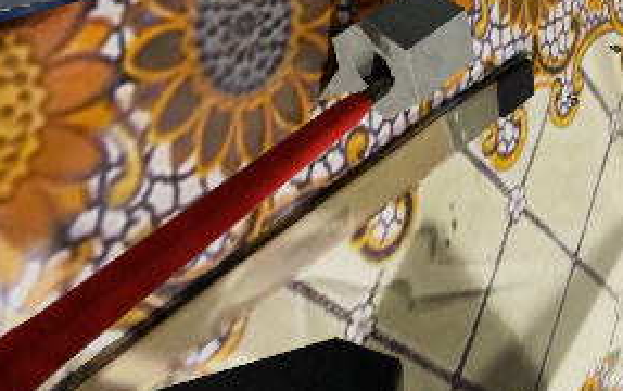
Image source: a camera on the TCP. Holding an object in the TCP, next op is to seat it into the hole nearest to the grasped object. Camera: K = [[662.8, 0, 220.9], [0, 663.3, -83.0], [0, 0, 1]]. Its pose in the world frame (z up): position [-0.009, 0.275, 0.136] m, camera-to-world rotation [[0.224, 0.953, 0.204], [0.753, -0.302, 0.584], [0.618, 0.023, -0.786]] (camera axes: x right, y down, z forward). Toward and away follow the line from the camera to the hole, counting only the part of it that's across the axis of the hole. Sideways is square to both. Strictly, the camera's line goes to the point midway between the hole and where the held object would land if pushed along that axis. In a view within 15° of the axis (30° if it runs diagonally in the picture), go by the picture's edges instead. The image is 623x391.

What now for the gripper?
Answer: Tilt the object's rear end 9.5° further from the camera, pivoting on its leading end. Move the object 4.5 mm toward the top of the picture and 9.6 mm further from the camera. Then push it straight in.
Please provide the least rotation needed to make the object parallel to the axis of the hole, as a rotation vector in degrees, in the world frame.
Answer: [7, 0, 7]
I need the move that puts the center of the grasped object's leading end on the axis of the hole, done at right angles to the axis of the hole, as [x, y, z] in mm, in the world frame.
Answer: [2.3, 0.0, -10.3]
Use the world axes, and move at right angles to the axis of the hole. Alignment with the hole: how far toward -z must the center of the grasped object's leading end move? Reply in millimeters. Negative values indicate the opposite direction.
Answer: 10.3
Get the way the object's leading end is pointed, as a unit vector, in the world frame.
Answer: [0.11, 0.99, -0.12]
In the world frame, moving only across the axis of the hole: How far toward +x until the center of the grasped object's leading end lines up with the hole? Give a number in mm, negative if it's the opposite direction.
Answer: 2.3
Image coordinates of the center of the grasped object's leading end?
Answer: x=394, y=78
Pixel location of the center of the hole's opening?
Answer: x=373, y=69
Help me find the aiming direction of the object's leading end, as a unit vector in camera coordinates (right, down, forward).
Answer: [0.69, -0.19, 0.69]
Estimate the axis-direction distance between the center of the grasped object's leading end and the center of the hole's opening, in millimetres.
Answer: 4.5 mm
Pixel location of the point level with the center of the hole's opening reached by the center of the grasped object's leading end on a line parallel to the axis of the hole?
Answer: x=405, y=70
